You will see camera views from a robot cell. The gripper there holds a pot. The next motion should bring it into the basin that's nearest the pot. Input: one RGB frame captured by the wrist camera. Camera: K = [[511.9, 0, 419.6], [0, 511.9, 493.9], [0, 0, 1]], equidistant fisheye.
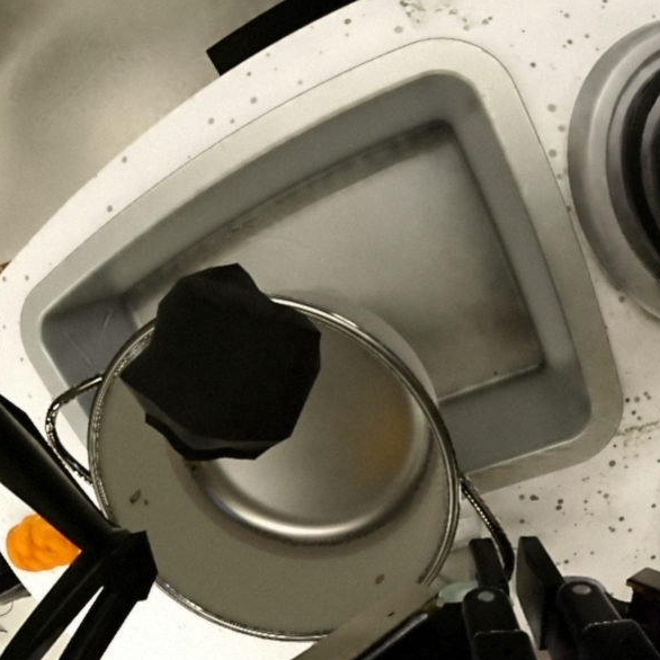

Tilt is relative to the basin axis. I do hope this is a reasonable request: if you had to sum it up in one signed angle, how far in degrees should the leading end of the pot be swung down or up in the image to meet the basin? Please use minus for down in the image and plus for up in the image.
+3.6°
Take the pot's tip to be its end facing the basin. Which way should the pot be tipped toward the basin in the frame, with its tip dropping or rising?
rising
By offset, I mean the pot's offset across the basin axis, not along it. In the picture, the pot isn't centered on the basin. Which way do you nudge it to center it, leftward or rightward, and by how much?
Leftward, 7 mm
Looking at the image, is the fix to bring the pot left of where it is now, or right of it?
The fix is to bring it left.
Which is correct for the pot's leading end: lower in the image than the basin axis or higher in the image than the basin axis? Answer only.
Lower
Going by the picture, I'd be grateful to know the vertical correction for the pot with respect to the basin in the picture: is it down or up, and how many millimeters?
Up, 27 mm
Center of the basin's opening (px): (281, 361)
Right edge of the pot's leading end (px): (425, 427)
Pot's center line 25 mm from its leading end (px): (285, 451)
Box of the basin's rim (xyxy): [29, 60, 599, 565]
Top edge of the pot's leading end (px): (290, 303)
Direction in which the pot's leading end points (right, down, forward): [0.04, -0.51, 0.86]
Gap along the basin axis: 0.007 m
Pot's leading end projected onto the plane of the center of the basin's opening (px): (305, 418)
